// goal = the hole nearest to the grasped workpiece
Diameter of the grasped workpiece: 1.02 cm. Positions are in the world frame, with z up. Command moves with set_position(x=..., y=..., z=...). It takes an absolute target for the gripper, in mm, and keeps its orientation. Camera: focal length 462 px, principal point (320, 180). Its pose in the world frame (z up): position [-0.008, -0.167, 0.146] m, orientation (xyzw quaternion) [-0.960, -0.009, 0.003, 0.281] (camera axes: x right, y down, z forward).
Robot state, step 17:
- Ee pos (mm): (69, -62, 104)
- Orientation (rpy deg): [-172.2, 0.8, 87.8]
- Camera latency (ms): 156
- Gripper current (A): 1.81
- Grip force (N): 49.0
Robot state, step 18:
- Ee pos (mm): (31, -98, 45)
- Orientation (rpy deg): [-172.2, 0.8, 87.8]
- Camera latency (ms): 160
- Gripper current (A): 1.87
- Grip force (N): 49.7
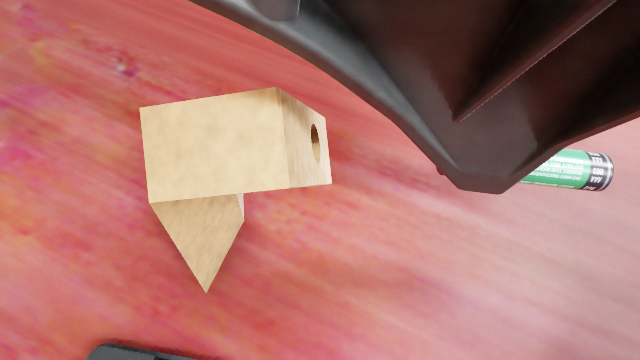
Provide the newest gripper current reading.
1.87 A

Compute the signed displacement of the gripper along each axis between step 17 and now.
(-38, -36, -59)

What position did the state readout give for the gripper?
(31, -98, 45)
